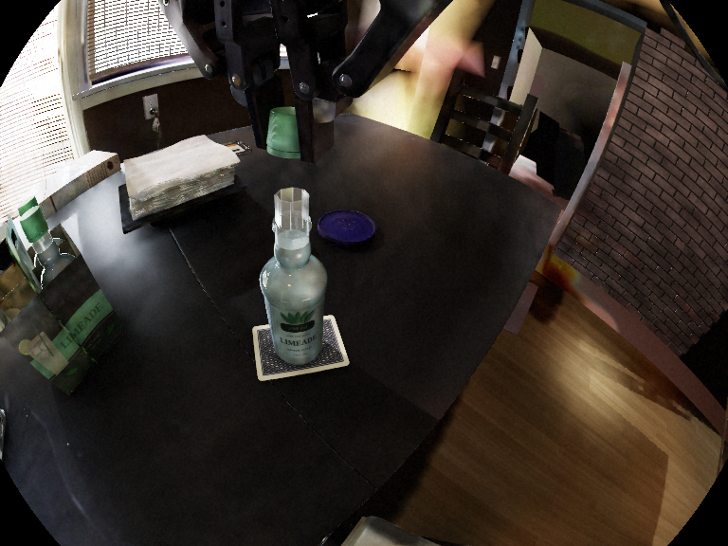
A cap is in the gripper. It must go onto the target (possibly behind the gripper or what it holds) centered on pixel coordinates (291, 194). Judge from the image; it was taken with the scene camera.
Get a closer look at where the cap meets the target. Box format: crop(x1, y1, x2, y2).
crop(230, 100, 360, 230)
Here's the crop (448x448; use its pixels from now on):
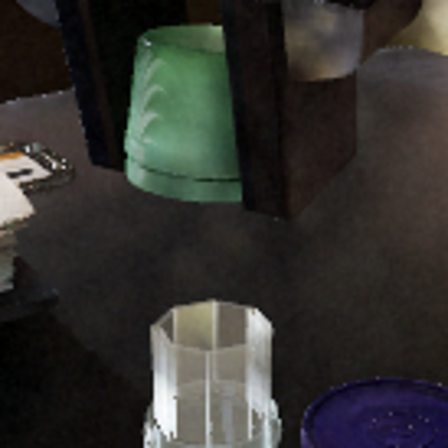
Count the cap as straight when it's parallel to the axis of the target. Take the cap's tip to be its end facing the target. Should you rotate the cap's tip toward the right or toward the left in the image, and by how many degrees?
Toward the right, 5°
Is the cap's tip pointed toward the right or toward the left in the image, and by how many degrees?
Toward the left, 5°
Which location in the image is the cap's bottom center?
(205, 176)
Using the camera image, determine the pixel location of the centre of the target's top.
(211, 326)
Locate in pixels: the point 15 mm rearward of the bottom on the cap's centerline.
(216, 85)
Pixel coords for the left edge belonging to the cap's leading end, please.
(126, 172)
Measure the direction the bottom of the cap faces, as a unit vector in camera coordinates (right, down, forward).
[-0.21, 0.73, 0.65]
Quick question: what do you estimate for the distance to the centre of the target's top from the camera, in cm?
16.8 cm
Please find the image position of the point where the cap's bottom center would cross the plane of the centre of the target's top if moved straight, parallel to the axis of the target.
(203, 328)
